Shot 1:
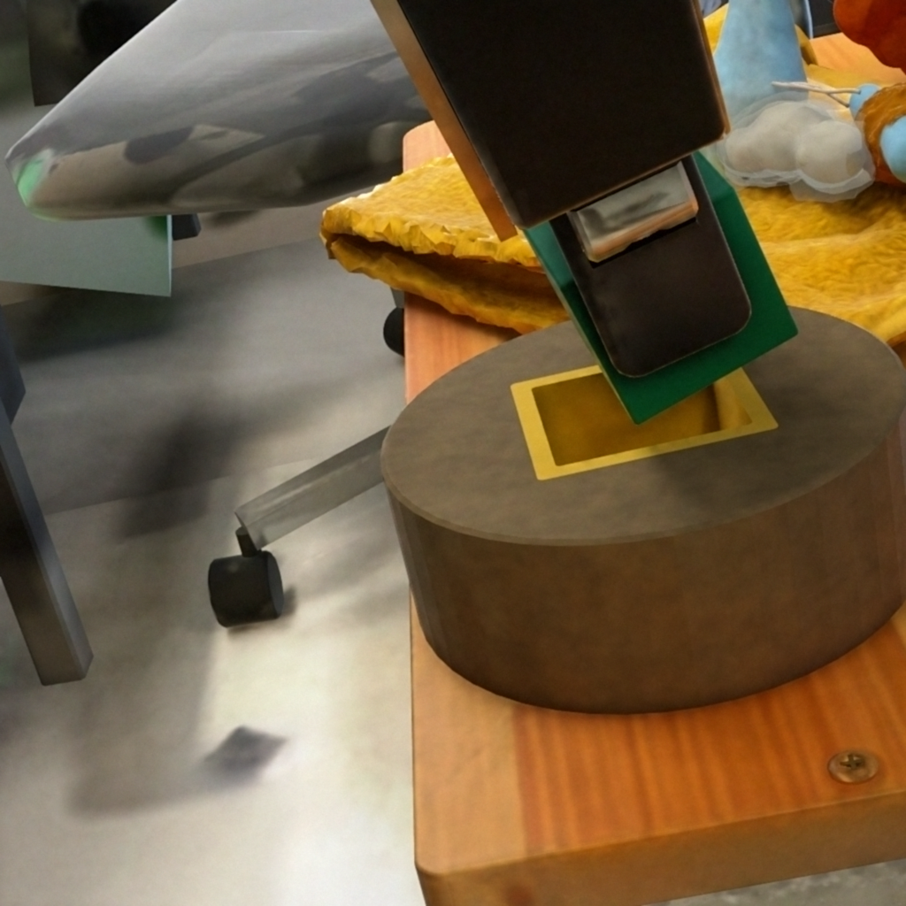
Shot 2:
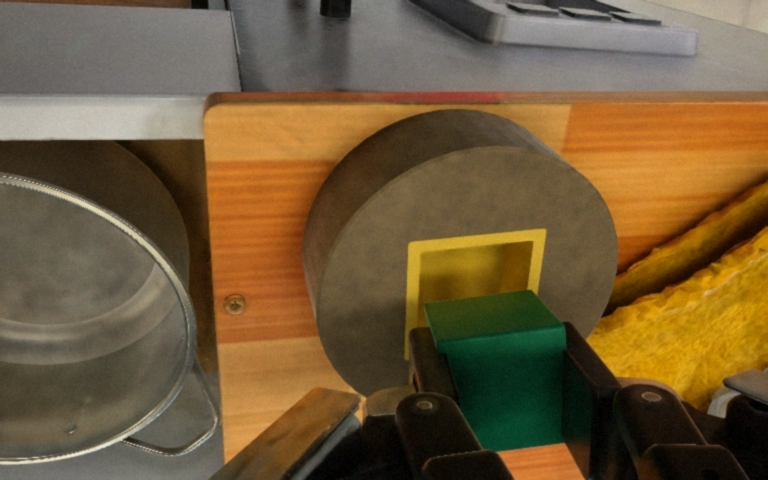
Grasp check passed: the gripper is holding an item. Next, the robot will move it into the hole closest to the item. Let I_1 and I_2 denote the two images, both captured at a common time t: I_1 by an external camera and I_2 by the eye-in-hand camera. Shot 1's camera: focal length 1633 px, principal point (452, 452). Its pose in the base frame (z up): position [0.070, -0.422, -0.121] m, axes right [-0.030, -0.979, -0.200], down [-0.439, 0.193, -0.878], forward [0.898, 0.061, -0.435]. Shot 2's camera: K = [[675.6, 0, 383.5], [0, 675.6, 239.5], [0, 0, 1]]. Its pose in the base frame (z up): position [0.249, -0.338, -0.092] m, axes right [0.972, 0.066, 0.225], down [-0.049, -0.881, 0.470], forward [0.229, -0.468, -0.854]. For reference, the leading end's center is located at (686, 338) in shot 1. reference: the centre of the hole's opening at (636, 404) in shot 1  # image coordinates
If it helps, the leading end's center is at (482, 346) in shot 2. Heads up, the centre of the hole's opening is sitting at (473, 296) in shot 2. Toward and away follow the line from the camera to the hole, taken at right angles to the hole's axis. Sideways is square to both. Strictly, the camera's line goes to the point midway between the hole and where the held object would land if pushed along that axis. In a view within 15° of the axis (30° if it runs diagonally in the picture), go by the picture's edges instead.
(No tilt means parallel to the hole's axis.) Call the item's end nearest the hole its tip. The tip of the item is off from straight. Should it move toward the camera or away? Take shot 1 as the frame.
toward

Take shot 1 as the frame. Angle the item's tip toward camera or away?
toward

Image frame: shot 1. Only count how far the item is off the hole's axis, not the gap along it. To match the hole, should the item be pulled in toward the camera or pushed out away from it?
Pulled in

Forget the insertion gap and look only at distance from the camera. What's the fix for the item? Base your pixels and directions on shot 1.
Move it toward the camera.

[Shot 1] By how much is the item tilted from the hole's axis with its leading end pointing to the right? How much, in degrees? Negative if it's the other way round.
15

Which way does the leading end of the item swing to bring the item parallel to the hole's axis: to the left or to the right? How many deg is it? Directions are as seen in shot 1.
Left, 15°

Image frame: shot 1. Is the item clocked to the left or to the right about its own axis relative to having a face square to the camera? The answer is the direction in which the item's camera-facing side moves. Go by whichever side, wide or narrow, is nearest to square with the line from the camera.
Right

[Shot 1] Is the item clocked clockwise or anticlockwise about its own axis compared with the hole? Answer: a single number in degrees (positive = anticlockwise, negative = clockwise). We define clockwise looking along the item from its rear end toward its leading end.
5

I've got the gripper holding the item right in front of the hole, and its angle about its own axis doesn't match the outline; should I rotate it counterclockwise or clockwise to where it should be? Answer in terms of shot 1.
Rotate it 5° clockwise.
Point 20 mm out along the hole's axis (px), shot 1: (617, 293)
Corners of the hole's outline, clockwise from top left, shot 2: (420, 252), (533, 240), (520, 335), (416, 349)
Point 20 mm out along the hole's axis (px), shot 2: (500, 339)
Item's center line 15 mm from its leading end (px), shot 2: (493, 368)
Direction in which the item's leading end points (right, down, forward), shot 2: [-0.04, -0.21, 0.98]
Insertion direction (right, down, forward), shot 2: [-0.22, -0.47, 0.85]
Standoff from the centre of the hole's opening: 10 mm
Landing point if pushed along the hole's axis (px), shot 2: (470, 325)
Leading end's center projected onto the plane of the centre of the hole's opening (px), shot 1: (695, 392)
